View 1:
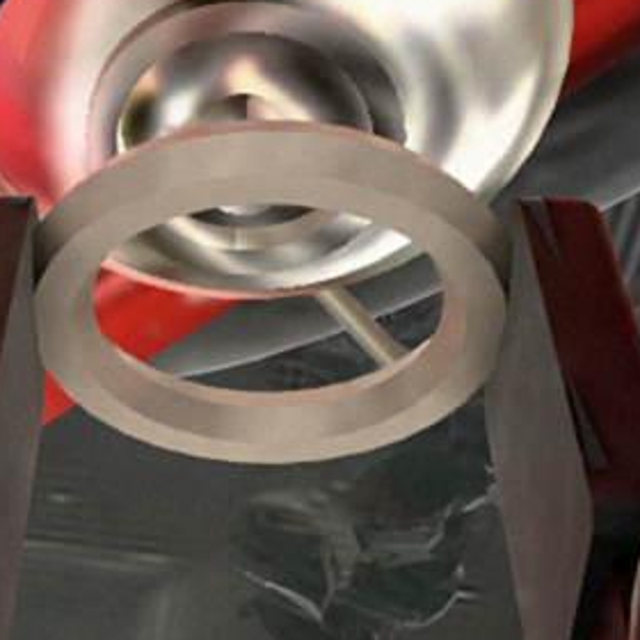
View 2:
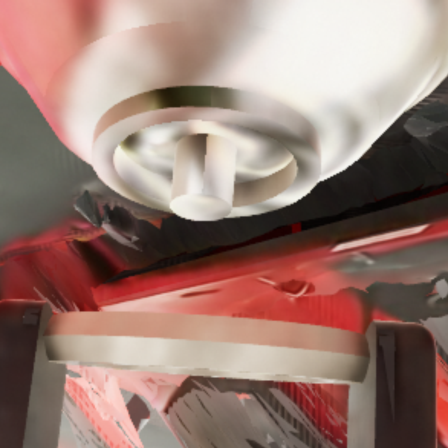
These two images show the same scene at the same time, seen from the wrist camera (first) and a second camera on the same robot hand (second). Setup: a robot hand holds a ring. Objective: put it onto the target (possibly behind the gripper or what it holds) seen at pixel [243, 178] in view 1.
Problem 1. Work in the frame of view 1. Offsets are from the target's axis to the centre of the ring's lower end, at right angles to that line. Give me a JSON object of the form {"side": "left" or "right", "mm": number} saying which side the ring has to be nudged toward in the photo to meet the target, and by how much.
{"side": "left", "mm": 2.0}
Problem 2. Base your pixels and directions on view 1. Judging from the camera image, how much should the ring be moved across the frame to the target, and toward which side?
2.0 mm toward the left
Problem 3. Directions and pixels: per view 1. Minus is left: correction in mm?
-2.0 mm
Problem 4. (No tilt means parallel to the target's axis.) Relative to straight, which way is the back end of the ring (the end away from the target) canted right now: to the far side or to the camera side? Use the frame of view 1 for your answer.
Far side
